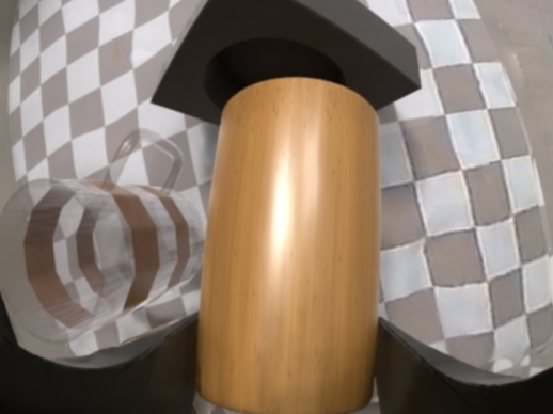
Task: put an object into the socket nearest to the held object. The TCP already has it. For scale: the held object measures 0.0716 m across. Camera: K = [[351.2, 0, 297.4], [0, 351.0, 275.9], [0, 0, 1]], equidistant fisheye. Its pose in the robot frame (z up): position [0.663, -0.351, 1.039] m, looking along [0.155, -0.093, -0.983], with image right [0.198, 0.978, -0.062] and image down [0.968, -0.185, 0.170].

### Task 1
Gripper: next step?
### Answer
Swing the object's tail end 4° closer to the camera, pivoting on its leading end. Move the object 14.5 mm left and 5.6 mm farther from the camera. Then slide it straight in.
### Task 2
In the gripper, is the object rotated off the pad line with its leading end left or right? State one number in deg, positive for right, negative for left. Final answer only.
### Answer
1
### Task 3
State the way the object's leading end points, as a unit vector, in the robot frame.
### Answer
[-0.93, 0.23, -0.28]
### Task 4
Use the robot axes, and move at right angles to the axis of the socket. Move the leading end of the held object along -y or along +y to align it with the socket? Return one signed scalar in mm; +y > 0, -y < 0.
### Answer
-14.9
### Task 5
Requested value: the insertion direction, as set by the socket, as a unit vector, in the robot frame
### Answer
[-0.91, 0.24, -0.34]
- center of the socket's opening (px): (274, 89)
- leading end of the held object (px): (300, 122)
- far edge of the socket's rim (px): (271, 128)
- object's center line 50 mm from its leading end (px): (294, 226)
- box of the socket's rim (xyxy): [203, 38, 347, 128]
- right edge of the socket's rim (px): (345, 99)
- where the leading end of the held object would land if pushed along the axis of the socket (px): (304, 86)
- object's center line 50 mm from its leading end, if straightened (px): (291, 223)
